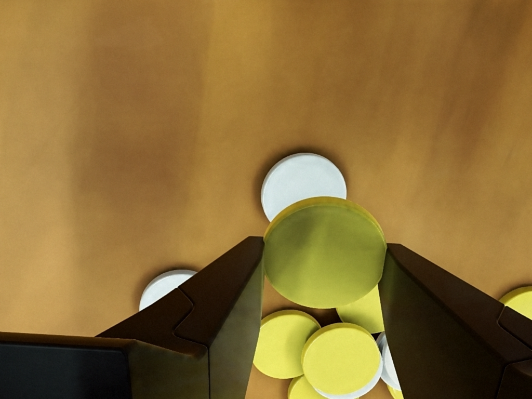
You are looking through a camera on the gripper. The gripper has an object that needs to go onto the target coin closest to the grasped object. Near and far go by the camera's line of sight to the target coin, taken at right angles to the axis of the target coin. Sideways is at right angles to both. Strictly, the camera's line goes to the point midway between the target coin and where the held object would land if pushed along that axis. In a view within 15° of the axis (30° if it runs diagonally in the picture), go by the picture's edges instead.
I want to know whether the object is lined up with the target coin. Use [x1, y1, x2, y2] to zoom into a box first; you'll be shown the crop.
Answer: [140, 40, 420, 320]
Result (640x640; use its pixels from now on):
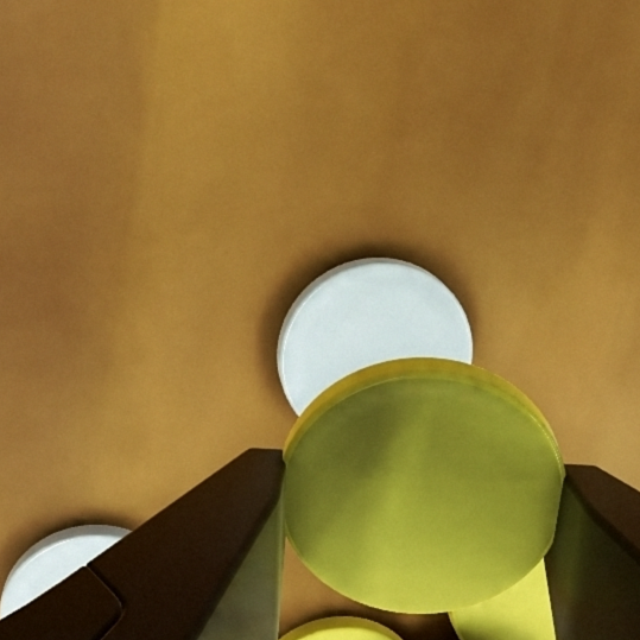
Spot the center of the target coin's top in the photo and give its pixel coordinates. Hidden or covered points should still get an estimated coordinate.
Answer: (377, 359)
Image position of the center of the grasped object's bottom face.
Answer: (418, 481)
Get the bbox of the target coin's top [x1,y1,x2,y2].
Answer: [278, 263, 474, 449]
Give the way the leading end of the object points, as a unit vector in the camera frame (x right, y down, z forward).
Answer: [0.06, -0.44, 0.90]
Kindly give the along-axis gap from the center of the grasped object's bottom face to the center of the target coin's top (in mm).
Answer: 46 mm
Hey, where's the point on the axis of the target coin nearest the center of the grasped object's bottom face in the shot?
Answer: (467, 502)
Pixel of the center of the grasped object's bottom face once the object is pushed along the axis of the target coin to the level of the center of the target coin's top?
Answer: (341, 342)
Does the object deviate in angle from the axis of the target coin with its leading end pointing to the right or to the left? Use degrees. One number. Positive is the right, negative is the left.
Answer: 13
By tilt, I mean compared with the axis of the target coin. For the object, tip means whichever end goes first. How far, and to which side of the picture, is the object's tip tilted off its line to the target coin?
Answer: 13° to the right
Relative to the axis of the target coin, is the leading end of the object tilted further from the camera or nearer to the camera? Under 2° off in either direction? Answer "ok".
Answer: ok
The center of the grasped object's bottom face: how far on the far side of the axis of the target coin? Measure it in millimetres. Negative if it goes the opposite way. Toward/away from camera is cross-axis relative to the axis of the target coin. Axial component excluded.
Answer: -5
